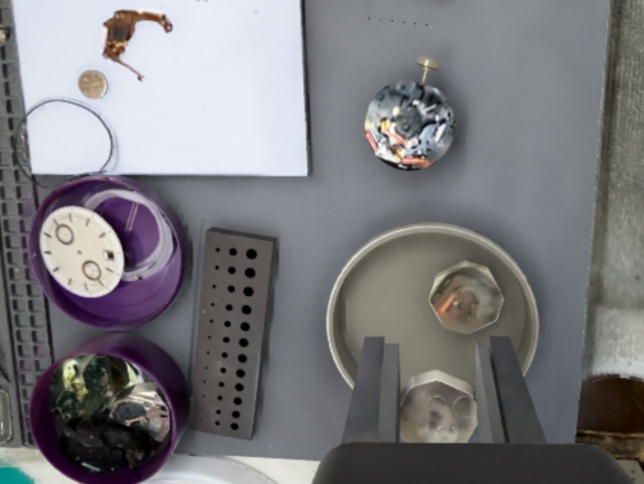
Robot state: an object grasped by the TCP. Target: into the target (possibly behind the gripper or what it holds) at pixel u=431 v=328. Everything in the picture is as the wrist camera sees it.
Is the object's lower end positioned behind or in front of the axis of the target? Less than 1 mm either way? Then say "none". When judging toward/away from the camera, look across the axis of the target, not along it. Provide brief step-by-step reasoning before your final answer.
Leading end at (436,406), target at (431,328)
Gap along the axis ≈ 68.9 mm
Pushed straight in, it lands at (433,297)
Its miss has a component of 30.7 px toward the viewer
Scale that way ≈ 2.95 px/mm
Offset = 30.7 / 2.95 = 10.4 mm
=> In front
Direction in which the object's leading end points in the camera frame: [0.05, -0.28, 0.96]
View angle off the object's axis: 33 deg
